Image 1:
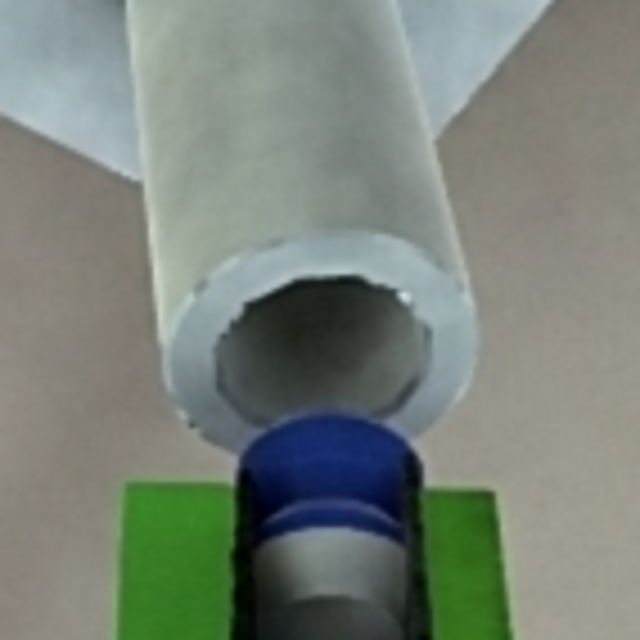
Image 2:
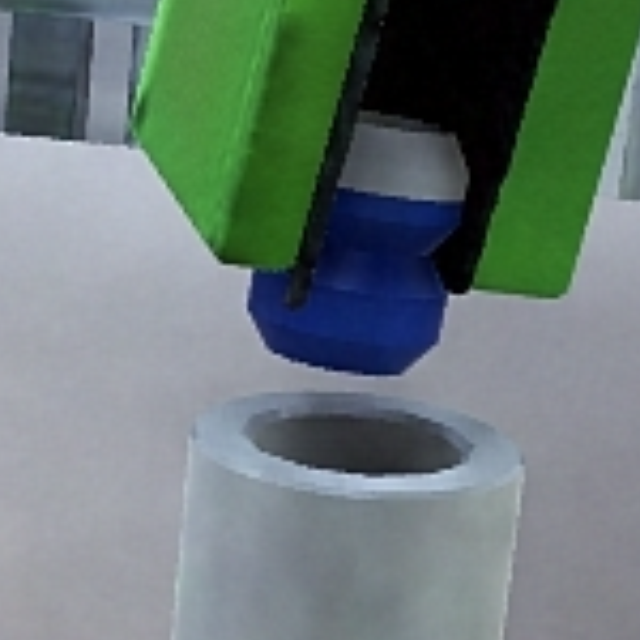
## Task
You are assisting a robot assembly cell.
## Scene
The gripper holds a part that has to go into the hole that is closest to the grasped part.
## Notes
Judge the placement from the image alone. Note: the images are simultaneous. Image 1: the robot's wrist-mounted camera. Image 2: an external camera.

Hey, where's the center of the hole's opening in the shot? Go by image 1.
[324, 359]
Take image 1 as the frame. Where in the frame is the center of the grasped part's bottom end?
[329, 453]
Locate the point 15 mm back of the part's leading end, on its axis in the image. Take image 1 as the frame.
[330, 627]
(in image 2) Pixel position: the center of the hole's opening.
[356, 439]
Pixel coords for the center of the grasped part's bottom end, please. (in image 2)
[335, 358]
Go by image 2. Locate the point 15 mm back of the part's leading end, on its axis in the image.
[378, 135]
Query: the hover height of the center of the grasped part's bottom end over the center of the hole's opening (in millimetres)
4 mm
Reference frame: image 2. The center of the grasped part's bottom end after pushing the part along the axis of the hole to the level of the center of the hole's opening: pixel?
[329, 415]
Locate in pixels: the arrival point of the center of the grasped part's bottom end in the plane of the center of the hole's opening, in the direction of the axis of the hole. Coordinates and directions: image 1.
[323, 414]
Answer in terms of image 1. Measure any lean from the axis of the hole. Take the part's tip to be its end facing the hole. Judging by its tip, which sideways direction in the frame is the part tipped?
Right
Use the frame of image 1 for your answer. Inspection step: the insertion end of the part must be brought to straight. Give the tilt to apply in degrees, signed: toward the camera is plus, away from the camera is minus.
-3°
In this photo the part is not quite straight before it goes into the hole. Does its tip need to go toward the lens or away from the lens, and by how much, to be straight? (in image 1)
Away from the lens, 3°
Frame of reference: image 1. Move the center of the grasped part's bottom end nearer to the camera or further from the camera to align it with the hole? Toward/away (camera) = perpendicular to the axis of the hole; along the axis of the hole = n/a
Nearer
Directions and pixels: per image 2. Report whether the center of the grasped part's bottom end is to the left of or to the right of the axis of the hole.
Left
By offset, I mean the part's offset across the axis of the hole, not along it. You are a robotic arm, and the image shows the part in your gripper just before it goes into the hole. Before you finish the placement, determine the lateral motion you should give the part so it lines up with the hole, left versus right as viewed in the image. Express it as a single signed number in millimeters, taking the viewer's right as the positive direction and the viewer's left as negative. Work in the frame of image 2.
+2 mm
